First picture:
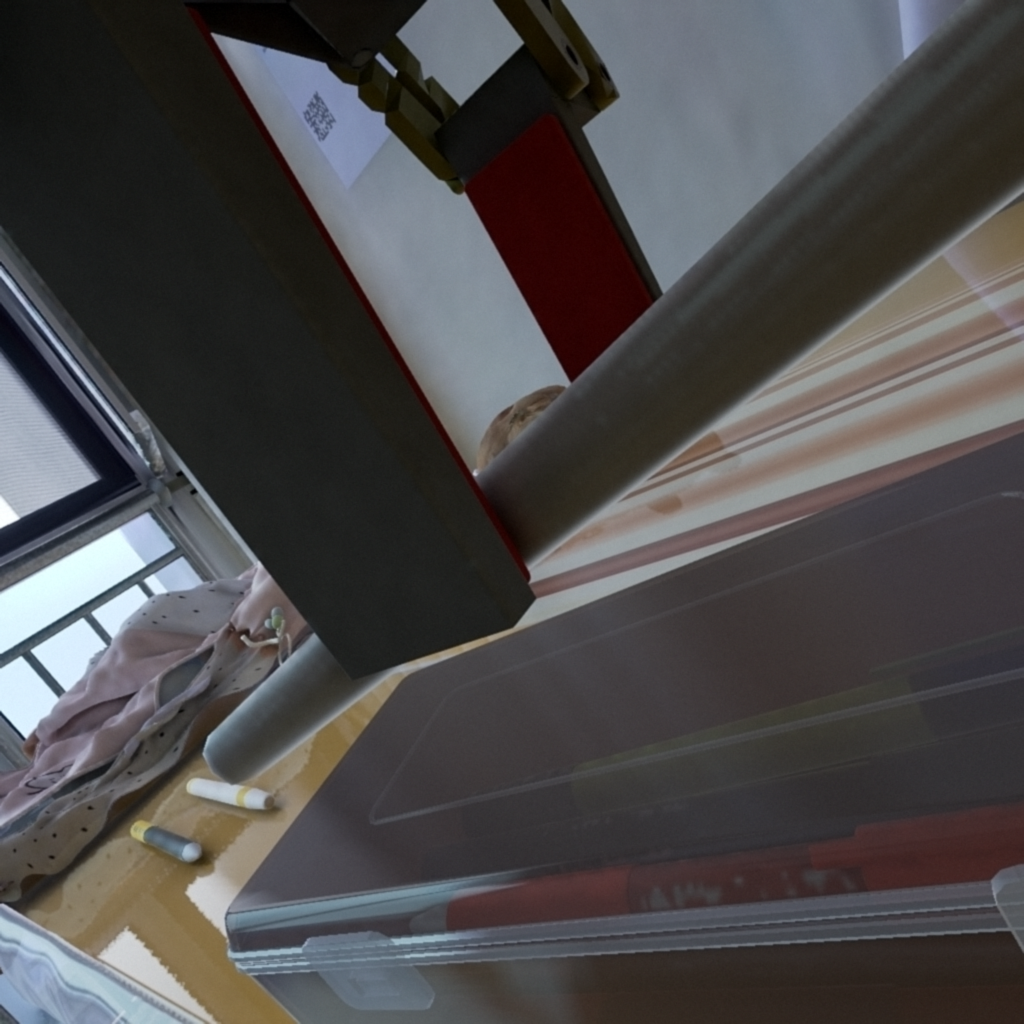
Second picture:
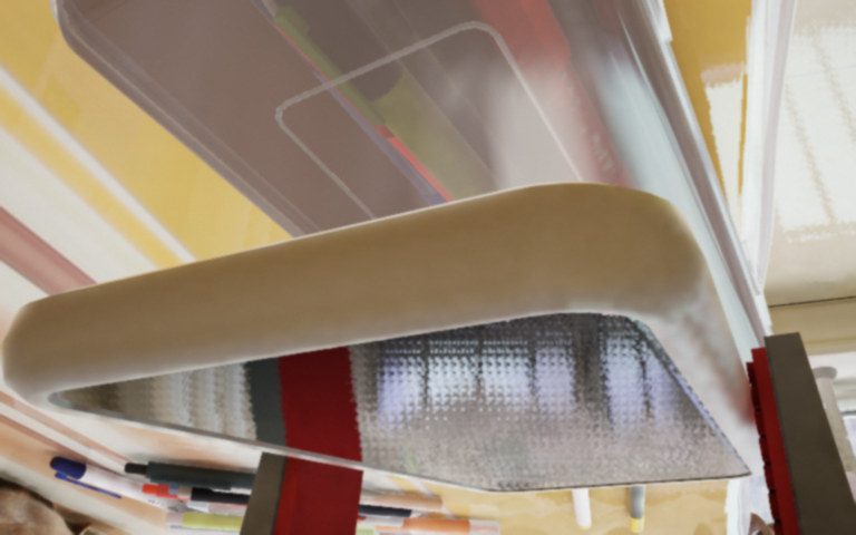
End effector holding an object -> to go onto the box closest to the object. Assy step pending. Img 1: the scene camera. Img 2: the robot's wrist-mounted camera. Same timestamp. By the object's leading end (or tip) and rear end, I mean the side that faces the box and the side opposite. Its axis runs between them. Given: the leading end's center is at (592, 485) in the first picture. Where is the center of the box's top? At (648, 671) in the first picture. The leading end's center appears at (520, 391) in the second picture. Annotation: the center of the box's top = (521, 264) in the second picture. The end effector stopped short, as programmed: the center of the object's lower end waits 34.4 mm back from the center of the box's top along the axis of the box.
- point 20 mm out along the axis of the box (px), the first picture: (587, 578)
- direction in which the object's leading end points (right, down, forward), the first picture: [0.66, 0.75, 0.02]
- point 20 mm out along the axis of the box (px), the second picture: (527, 347)
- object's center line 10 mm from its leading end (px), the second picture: (524, 450)
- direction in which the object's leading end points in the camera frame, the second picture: [-0.02, -0.93, 0.37]
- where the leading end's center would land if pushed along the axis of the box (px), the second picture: (511, 233)
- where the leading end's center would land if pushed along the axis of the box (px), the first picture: (705, 662)
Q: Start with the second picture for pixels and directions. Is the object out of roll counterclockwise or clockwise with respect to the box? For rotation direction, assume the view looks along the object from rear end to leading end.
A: clockwise
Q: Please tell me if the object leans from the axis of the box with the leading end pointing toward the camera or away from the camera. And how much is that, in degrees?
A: toward, 12 deg
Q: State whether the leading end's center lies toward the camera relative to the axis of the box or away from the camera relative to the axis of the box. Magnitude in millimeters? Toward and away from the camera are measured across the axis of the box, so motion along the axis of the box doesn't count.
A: toward, 11.1 mm
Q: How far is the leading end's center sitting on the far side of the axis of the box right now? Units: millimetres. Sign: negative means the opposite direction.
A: -11.1
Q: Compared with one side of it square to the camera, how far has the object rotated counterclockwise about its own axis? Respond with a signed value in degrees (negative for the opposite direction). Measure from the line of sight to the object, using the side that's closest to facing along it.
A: 18
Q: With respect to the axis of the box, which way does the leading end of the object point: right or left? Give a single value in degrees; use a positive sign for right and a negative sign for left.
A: 0
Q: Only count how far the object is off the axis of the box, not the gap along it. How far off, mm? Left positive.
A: 1.7 mm
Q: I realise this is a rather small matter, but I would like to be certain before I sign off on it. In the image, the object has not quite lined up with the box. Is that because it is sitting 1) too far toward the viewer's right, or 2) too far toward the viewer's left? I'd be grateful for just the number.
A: 2
